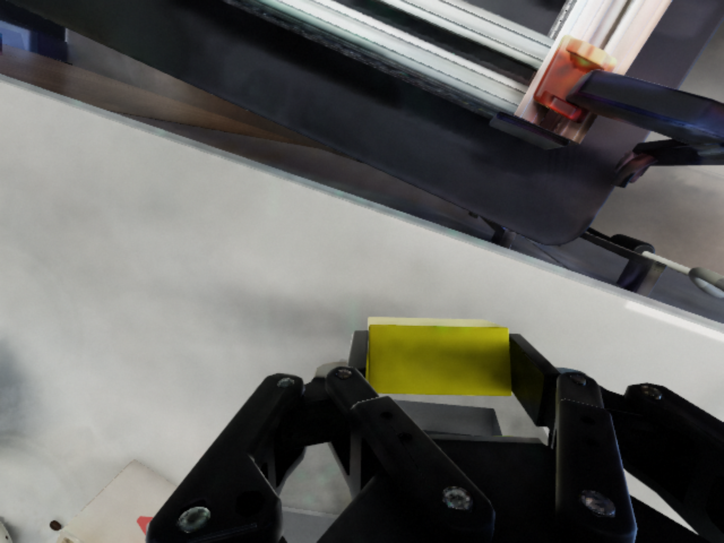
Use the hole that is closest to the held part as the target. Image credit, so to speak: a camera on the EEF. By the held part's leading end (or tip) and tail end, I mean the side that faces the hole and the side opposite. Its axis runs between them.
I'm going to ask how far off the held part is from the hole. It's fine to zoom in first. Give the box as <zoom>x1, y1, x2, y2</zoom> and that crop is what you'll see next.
<zoom>290, 243, 590, 543</zoom>
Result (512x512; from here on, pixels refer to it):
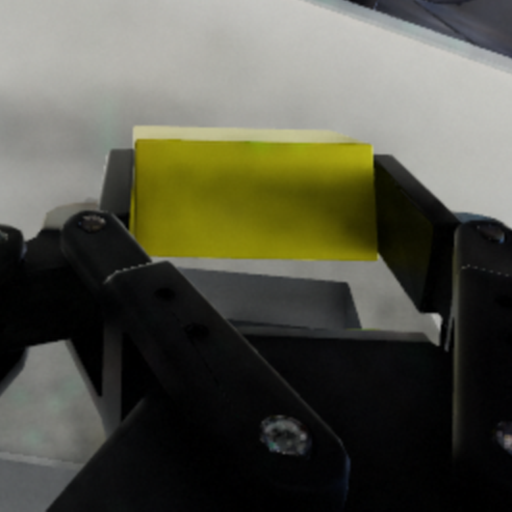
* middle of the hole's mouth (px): [244, 306]
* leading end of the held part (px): [244, 242]
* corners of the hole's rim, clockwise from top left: [144, 264], [349, 282], [371, 361], [127, 334]
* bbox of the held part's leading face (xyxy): [132, 224, 379, 264]
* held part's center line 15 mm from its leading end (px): [245, 186]
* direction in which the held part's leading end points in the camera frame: [-0.02, 1.00, -0.02]
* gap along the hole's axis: 22.5 mm
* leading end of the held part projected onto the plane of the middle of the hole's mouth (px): [242, 311]

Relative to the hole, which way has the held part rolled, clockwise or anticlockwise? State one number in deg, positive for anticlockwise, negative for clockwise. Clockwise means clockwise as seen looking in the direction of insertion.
9

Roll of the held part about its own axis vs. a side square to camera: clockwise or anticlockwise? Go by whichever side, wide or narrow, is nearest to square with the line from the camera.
anticlockwise

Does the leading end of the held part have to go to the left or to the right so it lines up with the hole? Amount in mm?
0.6 mm right

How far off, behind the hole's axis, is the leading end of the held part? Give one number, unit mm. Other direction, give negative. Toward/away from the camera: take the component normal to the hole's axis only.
-2.1

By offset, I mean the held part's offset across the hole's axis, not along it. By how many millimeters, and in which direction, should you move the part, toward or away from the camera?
2.1 mm away from the camera

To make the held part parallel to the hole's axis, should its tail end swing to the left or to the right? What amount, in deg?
1° right

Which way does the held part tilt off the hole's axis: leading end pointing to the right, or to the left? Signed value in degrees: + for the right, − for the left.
1

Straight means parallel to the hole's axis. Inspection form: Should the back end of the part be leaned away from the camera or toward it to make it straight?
The back end should be leaned 17° toward the camera.

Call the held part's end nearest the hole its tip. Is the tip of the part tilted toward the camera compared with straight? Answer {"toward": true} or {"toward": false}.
{"toward": true}
